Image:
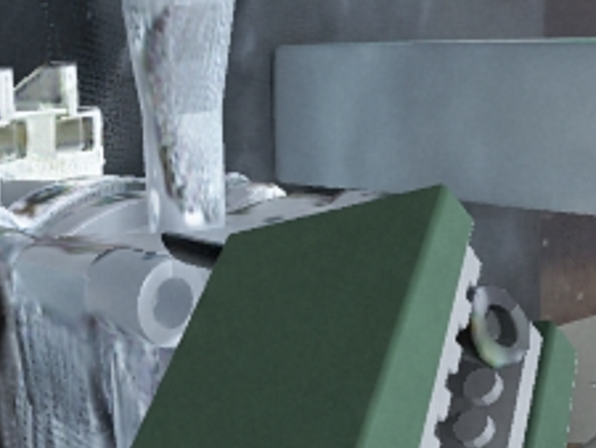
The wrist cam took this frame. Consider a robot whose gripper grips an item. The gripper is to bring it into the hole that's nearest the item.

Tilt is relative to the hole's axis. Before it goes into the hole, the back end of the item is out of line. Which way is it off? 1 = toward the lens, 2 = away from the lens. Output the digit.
1
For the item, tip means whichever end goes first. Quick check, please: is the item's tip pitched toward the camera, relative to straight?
No
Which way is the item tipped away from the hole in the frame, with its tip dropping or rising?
rising
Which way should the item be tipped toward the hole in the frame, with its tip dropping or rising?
dropping
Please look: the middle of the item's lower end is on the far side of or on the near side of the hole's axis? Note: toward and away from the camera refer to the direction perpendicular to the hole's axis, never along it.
near side
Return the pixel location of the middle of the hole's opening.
[173, 303]
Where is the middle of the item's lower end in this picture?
[174, 247]
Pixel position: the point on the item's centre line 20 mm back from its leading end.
[281, 273]
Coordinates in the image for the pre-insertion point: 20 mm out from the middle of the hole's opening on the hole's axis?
[287, 330]
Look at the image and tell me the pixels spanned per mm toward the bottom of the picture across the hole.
7.9
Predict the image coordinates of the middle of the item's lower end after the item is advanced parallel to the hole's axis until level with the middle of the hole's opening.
[128, 238]
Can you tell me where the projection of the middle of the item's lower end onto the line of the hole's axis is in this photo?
[219, 314]
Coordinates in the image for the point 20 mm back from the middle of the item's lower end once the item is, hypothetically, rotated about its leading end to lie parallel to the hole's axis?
[299, 269]
